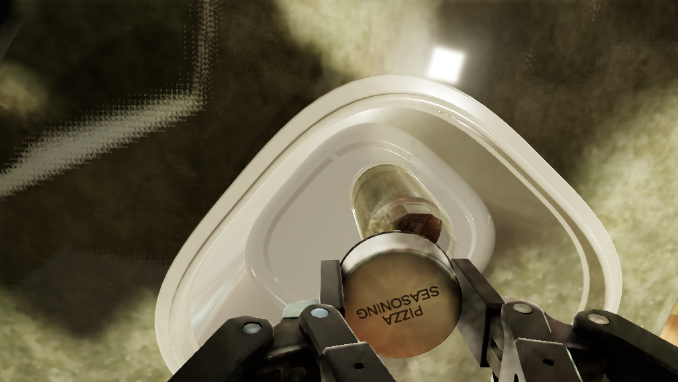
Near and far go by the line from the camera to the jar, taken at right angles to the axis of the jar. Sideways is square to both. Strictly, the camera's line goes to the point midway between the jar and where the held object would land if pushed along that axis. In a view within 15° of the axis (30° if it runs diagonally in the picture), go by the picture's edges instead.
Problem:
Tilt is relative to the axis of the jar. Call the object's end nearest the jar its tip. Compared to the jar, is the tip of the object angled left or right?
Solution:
Right.
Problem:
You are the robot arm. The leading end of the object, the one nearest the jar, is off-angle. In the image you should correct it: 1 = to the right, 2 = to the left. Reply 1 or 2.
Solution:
2
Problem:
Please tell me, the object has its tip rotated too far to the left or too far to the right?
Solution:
Too far to the right.
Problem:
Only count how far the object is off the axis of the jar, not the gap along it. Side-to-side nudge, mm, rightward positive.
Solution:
13.1 mm
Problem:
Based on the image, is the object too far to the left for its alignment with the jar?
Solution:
Yes
